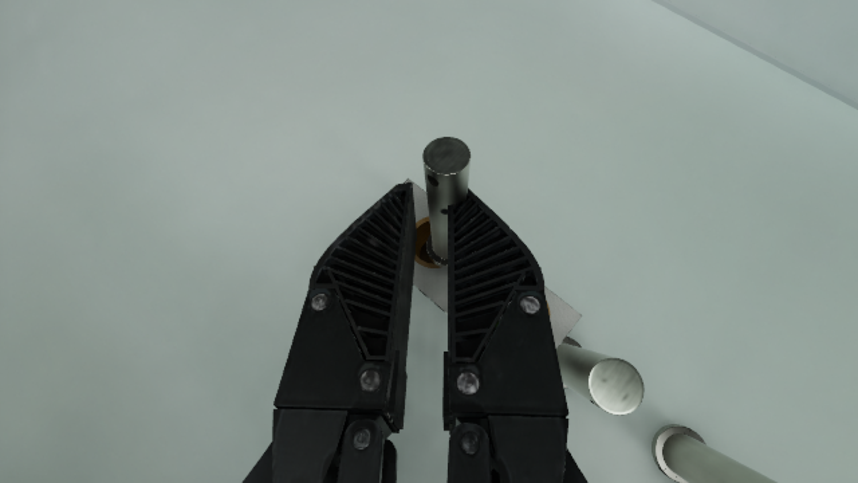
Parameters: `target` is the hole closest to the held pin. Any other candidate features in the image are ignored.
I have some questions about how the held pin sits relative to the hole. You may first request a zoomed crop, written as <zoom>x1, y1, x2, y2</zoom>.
<zoom>370, 170, 540, 340</zoom>
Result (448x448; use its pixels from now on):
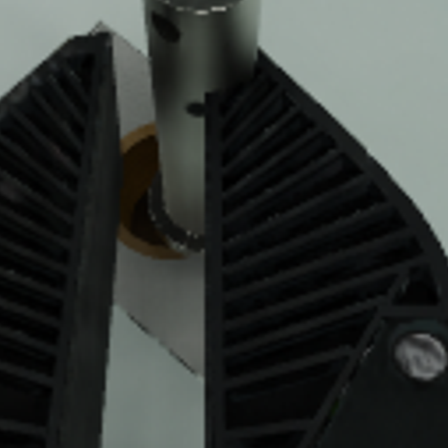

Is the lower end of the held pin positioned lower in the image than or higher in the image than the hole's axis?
Lower

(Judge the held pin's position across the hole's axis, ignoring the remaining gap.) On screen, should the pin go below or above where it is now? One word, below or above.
above

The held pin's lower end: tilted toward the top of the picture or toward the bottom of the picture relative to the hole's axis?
Down

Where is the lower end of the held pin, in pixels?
[204, 205]

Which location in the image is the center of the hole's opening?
[168, 189]

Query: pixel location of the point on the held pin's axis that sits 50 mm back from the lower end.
[202, 34]

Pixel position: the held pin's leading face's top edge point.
[203, 154]

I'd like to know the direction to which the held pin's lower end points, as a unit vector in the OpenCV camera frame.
[0.06, 0.42, 0.90]

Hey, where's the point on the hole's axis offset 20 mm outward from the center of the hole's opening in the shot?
[162, 162]

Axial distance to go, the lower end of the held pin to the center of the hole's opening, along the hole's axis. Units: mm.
Unclear when looking along the axis: probably 0 to 17 mm. A look from the side would settle it.

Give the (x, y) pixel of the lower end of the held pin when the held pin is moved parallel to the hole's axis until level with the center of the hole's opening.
[204, 209]
